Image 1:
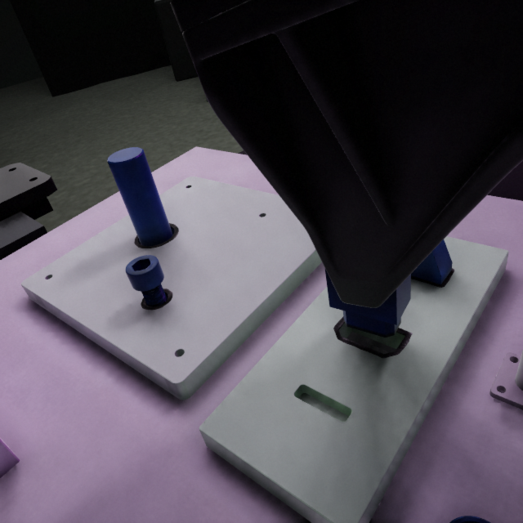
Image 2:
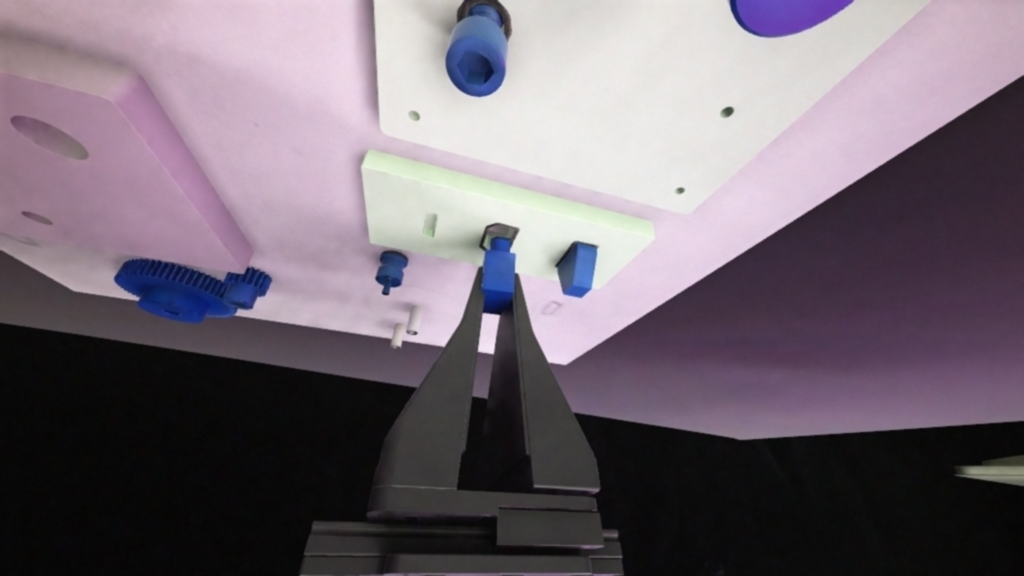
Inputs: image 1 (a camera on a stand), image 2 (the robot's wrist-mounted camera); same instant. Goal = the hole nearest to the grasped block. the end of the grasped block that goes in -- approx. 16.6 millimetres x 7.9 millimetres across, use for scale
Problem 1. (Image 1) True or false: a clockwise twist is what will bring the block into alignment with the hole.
True
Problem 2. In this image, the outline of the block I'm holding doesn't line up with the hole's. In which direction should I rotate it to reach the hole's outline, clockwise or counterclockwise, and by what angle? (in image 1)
Clockwise, 6°.
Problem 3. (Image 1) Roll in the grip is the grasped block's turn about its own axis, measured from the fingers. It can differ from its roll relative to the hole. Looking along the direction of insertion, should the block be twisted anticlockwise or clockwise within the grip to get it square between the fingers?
clockwise
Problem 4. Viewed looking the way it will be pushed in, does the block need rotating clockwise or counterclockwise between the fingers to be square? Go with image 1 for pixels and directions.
clockwise
